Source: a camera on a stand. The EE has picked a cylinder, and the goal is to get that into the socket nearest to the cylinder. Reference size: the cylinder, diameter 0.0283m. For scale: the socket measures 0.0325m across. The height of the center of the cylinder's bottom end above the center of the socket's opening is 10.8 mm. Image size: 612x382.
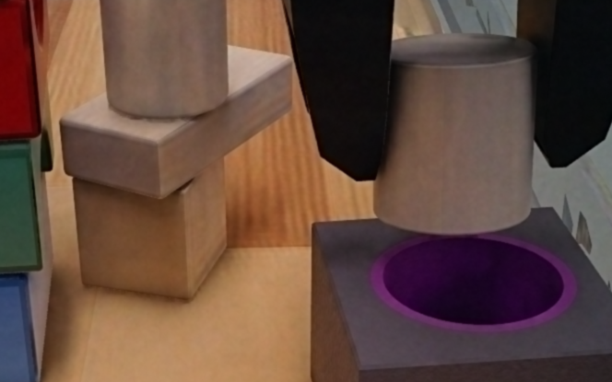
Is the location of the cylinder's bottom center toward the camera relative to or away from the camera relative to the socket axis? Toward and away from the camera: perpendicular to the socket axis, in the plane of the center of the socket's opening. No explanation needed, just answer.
Away

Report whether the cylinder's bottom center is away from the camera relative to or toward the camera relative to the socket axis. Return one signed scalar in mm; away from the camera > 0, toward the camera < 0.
+5.7

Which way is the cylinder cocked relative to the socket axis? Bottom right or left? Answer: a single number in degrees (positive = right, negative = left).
+2

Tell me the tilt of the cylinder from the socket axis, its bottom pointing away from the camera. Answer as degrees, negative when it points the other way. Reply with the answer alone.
-8

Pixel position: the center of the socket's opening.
(472, 278)

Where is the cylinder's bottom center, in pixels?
(450, 211)

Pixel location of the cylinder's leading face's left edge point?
(373, 209)

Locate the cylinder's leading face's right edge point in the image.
(530, 212)

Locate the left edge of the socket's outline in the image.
(383, 272)

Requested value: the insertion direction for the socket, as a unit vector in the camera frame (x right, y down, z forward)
[0.05, 0.87, 0.50]

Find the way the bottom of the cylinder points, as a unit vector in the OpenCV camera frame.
[0.06, 0.93, 0.36]

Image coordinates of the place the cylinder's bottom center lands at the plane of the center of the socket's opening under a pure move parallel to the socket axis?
(447, 262)

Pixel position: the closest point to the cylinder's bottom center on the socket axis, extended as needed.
(476, 226)

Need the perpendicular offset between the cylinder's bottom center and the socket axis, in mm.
7.4 mm
